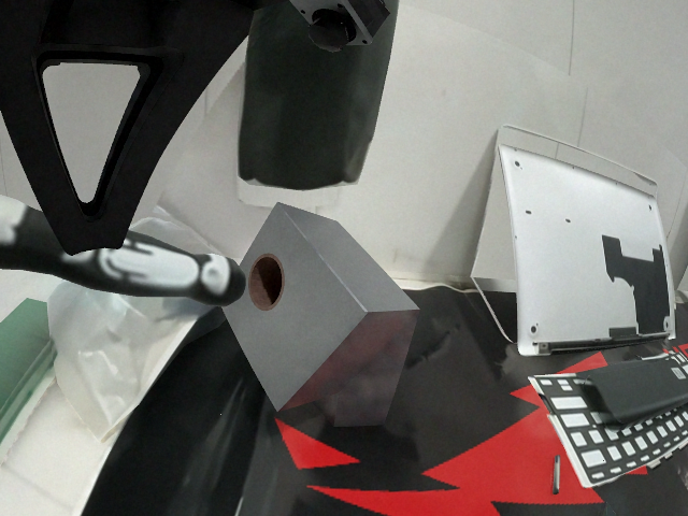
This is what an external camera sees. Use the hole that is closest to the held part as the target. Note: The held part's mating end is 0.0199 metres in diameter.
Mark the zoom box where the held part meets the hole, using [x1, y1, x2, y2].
[20, 100, 340, 420]
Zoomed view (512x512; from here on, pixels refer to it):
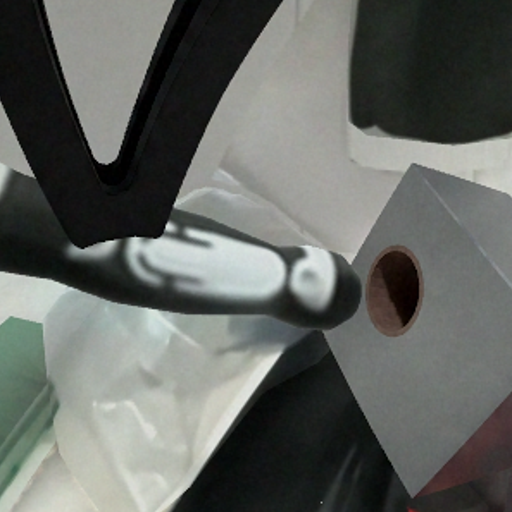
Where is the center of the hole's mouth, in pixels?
[392, 290]
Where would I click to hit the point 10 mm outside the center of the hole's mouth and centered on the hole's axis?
[363, 288]
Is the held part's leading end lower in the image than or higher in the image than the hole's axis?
lower
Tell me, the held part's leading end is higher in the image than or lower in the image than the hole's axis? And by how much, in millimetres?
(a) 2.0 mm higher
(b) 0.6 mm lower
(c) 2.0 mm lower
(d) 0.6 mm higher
c
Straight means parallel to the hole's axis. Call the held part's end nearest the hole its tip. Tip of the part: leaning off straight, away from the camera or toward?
Away
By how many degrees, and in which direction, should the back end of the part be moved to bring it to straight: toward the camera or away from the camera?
3°, away from the camera
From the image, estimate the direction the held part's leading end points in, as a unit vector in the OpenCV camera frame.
[0.55, 0.20, 0.81]
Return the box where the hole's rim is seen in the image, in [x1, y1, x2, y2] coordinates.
[368, 250, 419, 331]
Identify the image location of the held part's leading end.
[344, 294]
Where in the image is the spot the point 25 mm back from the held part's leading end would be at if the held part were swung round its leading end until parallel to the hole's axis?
[256, 287]
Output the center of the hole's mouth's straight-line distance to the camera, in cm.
14.1 cm
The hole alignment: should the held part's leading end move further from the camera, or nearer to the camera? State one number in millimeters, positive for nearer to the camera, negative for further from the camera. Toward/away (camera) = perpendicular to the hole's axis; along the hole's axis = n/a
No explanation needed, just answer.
1.0
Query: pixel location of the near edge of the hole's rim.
[419, 292]
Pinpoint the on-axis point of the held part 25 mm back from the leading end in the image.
[260, 278]
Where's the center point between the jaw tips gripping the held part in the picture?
[117, 250]
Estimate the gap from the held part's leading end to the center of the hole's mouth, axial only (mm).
15.1
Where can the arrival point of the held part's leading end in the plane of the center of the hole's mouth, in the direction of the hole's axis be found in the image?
[389, 297]
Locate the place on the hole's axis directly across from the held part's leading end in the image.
[347, 286]
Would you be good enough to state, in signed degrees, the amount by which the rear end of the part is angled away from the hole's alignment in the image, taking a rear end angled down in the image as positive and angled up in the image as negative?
-5°
